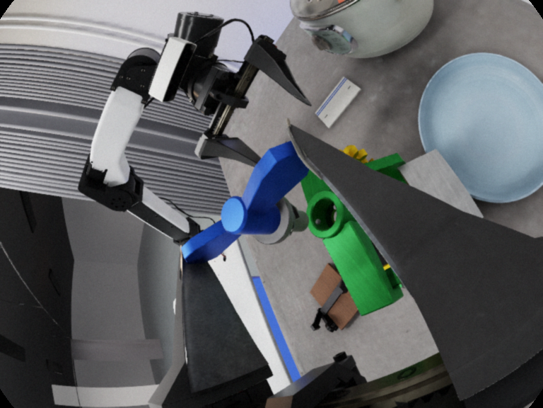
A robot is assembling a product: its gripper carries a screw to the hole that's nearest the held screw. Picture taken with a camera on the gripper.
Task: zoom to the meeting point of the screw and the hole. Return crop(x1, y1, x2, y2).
crop(200, 140, 350, 290)
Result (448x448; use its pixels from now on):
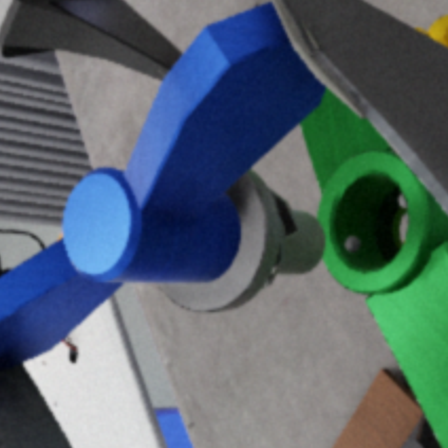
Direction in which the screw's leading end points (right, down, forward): [0.61, 0.11, 0.78]
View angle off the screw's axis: 30°
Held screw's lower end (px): (301, 243)
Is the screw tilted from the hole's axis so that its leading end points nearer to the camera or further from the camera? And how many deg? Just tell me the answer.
Further, 14°
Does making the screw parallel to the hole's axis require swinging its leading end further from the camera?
No
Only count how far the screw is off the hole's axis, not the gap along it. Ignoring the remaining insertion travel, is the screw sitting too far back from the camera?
Yes.
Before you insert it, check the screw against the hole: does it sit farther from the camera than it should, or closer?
Farther
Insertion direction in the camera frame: [0.78, 0.12, 0.61]
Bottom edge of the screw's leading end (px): (297, 274)
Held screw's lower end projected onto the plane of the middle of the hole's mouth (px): (358, 248)
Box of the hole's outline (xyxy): [331, 172, 406, 270]
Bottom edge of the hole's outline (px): (361, 270)
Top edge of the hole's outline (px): (372, 172)
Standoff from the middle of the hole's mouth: 17.0 mm
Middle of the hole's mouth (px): (367, 221)
